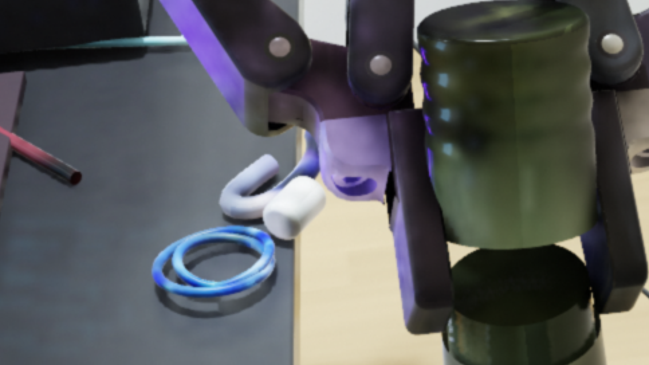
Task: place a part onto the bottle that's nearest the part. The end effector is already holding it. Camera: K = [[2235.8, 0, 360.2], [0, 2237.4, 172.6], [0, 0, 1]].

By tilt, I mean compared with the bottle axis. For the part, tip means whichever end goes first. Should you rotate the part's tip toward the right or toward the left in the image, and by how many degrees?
Toward the right, 2°
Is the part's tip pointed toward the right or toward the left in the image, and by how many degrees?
Toward the left, 2°
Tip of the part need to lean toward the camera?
No
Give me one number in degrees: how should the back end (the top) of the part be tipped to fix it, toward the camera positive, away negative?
+15°
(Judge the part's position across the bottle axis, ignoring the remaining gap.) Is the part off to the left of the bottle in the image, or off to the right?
It's off to the right.
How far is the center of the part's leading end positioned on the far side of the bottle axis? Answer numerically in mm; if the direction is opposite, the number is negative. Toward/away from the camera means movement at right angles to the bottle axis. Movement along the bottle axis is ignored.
-2.1
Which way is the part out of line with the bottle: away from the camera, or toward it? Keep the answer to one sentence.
It is out of line toward the camera.
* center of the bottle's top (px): (516, 281)
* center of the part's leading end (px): (514, 220)
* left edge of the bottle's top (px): (442, 288)
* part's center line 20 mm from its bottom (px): (508, 115)
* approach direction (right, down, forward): [0.12, 0.83, 0.54]
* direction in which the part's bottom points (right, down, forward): [0.08, 0.95, 0.30]
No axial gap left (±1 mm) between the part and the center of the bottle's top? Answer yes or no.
no
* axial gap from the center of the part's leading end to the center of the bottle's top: 15.2 mm
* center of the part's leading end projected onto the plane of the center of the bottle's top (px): (520, 288)
